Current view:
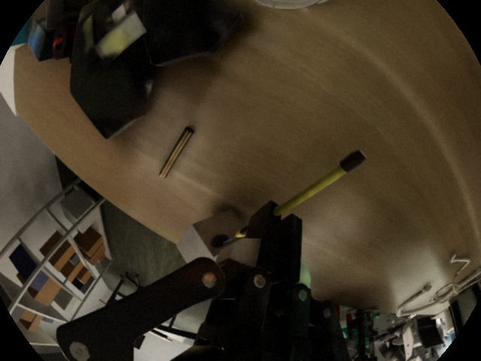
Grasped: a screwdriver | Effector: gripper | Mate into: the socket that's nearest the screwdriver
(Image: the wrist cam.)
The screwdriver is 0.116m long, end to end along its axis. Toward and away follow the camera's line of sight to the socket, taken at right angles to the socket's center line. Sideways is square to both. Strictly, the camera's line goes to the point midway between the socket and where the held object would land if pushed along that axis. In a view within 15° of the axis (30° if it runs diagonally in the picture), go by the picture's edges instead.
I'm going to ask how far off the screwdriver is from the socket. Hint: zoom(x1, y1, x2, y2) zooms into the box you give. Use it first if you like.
zoom(180, 190, 280, 290)
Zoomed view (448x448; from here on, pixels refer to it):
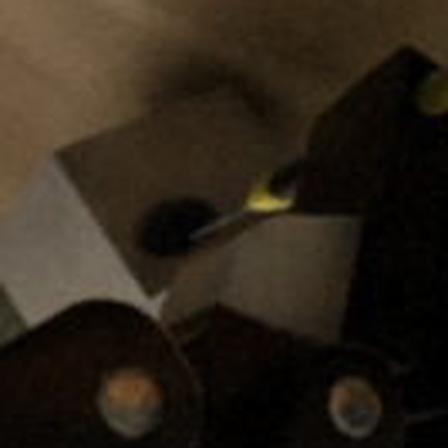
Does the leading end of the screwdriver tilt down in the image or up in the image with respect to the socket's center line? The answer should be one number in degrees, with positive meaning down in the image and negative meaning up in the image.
-6
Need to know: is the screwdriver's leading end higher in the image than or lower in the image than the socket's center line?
Lower
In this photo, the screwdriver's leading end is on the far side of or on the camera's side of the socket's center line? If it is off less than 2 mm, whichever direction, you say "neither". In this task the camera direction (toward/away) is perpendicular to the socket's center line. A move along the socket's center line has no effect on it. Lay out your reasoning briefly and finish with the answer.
Leading end at [187, 238], socket at [178, 227]
Gap along the axis ≈ 6.6 mm
Pushed straight in, it lands at [169, 253]
Its miss has a component of 24.0 px towards the camera
Scale that way ≈ 4.24 px/mm
Offset = 24.0 / 4.24 = 5.7 mm
So: Camera's side
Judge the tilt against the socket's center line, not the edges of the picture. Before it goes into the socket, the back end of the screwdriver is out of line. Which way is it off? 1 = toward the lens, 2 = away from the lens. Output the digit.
1
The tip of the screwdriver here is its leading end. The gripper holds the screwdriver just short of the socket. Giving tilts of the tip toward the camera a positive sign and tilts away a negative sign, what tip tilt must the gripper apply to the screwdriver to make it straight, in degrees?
+10°
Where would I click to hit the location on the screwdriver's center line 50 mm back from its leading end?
[358, 142]
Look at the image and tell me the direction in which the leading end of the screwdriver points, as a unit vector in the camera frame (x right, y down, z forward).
[-0.51, 0.51, 0.69]
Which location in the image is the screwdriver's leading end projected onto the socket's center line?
[195, 211]
